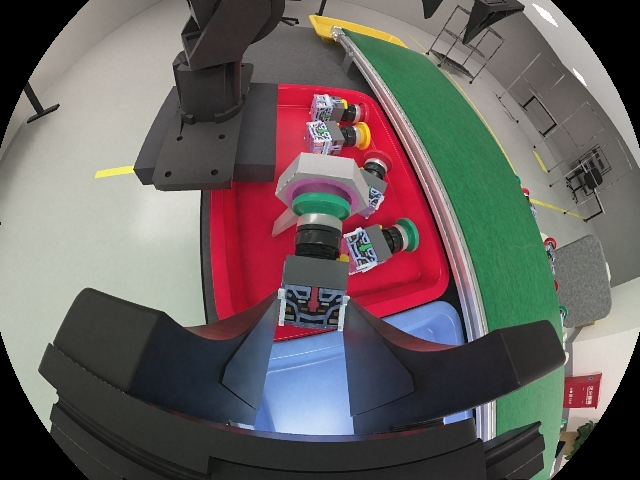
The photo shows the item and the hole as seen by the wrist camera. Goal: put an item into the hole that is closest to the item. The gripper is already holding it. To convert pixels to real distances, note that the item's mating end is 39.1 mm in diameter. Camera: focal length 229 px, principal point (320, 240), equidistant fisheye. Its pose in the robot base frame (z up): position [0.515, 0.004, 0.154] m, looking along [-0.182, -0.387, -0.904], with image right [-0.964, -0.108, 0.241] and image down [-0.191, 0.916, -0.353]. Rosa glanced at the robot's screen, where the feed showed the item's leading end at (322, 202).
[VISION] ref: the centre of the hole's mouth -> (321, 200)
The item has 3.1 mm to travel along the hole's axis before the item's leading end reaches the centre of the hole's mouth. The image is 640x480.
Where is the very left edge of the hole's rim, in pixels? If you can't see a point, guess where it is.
(292, 197)

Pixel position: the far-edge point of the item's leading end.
(321, 211)

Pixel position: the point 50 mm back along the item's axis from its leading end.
(314, 276)

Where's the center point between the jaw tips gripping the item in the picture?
(310, 297)

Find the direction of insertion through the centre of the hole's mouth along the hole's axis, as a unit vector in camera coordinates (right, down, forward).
[0.11, -0.92, 0.39]

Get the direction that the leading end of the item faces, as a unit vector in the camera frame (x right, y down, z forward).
[0.10, -0.96, 0.25]

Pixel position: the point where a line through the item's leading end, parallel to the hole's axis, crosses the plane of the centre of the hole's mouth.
(322, 198)

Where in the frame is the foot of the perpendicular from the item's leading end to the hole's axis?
(321, 204)

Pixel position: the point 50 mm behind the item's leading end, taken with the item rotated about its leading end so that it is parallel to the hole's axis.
(313, 274)

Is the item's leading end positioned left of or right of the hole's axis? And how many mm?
Right, 0.4 mm

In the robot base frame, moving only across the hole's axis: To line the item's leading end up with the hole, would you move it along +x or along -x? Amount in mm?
-x, 0.2 mm

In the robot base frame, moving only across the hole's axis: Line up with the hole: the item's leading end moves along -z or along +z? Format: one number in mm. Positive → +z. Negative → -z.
-3.3

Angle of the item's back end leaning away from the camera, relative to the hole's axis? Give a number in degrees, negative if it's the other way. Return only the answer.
+8

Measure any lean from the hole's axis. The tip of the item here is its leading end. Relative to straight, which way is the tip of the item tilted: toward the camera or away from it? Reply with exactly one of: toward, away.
toward

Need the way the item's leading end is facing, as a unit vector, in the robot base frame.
[0.04, -0.99, 0.14]

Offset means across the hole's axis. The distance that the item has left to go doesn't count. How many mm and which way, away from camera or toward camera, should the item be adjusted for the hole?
3.3 mm away from the camera.

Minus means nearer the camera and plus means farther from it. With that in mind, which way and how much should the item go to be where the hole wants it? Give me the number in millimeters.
+3.3 mm

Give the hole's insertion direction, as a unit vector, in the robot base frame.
[0.00, -1.00, 0.00]

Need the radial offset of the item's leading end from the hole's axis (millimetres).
3.3 mm
